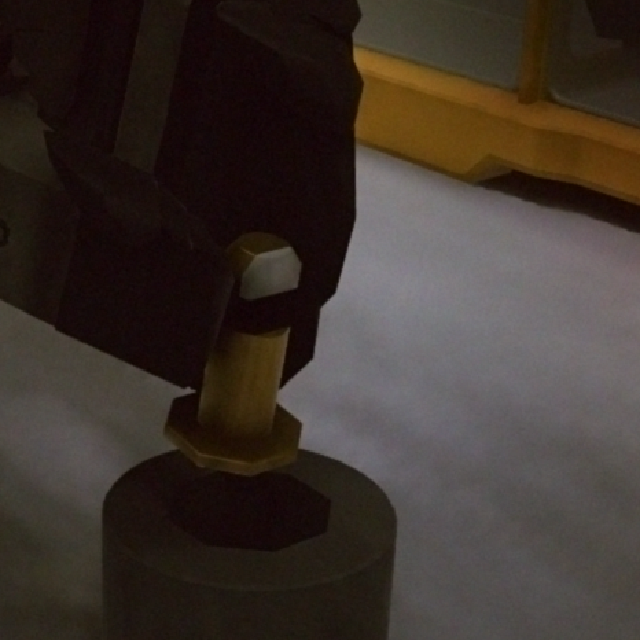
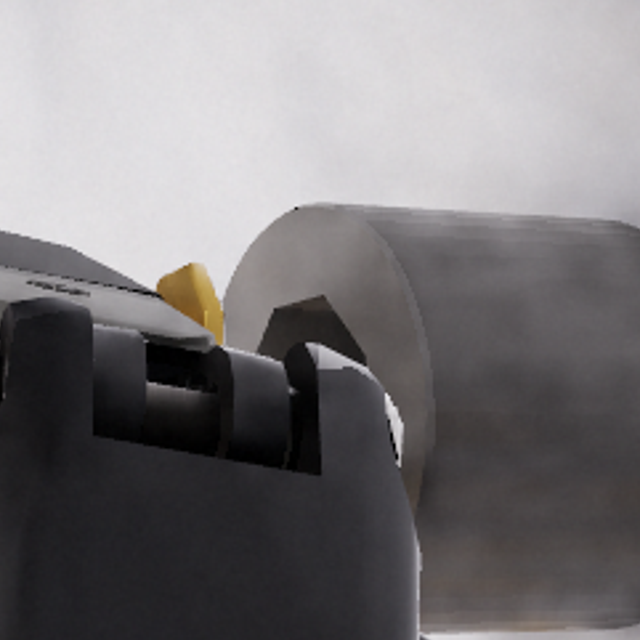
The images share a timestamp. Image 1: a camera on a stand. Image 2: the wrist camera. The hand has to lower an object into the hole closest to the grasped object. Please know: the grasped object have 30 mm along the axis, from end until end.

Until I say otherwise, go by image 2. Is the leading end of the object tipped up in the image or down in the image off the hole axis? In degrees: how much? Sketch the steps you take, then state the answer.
Leading end at (190, 365)
10 mm back along its center line: (88, 353)
If it were straight, that would be at (92, 363)
The difference has a component of 9.5 px up in the image
At about 10.91 px/mm, that's 9.5 / 10.91 = 0.9 mm
Its rear end leans asin(0.9 / 10) = 5° that way, so its leading end points down in the image
So: Down, 5°
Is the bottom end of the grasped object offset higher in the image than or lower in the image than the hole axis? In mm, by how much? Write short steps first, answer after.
Leading end at (190, 365), hole at (304, 417)
Gap along the axis ≈ 13.3 mm
Pushed straight in, it lands at (314, 369)
Its miss has a component of 48.5 px up in the image
Scale that way ≈ 10.48 px/mm
Offset = 48.5 / 10.48 = 4.6 mm
So: Higher, 4.6 mm
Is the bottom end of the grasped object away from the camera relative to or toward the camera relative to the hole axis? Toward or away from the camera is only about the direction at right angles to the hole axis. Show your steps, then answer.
Image 2: leading end at (190, 365), hole at (304, 417)
Image 1: leading end at (232, 436), hole at (249, 508)
Let g be the gap along the axis, d the offset away from image 2's camera, and s the offset downward in image 2
s ≈ -4.6 mm
In image 2 it looks 10.4 mm out along the axis: 0.86 g + 0.51 d + 0.01 s = 10.4
In image 1 it looks -2.7 mm across the axis (right is positive): 0.98 d + 0.2 s = -2.7
Solving: g = 13.2 mm, d = -1.8 mm
So: Toward
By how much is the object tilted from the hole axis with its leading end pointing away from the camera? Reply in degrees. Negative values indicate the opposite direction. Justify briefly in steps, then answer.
If it were straight, the object would be seen about 62° from end-on
It's seen about 70° from end-on
Its rear end leans 70 - 62 = 8° away from the camera, so its leading end points toward the camera
So: -8
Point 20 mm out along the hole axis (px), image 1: (254, 379)
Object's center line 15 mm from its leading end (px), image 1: (248, 342)
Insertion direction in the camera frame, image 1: [0.00, 0.91, 0.42]
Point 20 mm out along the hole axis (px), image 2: (115, 413)
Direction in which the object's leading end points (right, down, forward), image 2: [0.97, 0.12, 0.21]
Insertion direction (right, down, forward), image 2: [0.94, 0.05, 0.34]
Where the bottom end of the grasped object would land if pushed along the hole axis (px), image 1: (229, 522)
